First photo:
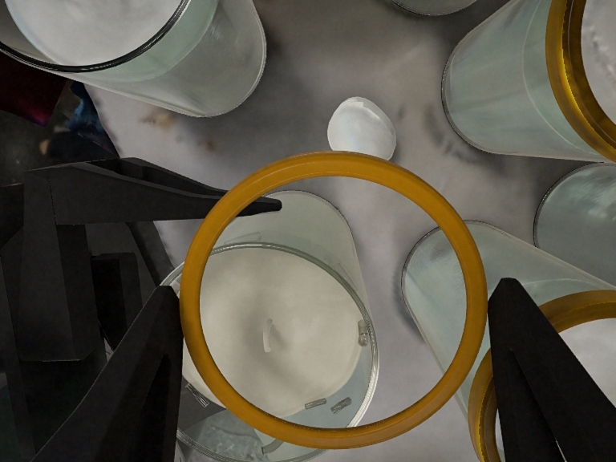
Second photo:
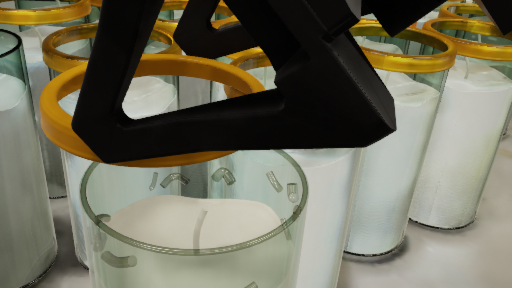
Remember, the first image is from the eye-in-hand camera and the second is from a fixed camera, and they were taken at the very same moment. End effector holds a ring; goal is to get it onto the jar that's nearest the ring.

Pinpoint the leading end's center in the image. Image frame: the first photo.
(331, 299)
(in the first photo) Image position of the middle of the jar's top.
(256, 360)
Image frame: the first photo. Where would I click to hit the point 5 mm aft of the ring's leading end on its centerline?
(331, 305)
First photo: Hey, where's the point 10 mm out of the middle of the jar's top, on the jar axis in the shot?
(251, 377)
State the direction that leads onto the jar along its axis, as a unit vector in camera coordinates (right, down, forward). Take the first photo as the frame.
[0.04, -0.18, 0.98]
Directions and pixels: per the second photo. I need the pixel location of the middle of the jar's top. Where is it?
(197, 176)
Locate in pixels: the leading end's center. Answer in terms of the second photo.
(159, 112)
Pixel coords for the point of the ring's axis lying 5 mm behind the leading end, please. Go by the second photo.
(159, 98)
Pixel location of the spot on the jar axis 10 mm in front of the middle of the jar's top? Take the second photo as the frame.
(197, 148)
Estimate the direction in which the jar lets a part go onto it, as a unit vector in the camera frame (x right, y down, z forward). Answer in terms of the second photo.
[-0.06, 0.88, 0.48]
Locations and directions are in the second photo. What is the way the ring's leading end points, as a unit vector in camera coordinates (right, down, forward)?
[-0.06, 0.88, 0.47]
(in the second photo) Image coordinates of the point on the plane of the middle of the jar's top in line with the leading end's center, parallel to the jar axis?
(160, 135)
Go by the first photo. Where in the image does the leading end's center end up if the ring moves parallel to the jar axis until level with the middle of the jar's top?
(331, 288)
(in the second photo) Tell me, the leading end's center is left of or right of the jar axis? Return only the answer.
Left
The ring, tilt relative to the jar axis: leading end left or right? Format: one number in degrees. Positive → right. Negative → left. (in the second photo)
0
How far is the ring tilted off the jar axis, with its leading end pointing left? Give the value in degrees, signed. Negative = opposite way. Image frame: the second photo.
0
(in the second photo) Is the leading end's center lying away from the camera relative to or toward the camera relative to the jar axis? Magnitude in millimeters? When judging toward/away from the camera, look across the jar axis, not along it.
Away, 27.7 mm
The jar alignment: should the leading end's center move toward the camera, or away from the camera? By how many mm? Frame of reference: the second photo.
Toward, 27.7 mm
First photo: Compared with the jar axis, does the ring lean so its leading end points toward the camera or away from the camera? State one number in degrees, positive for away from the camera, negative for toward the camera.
0
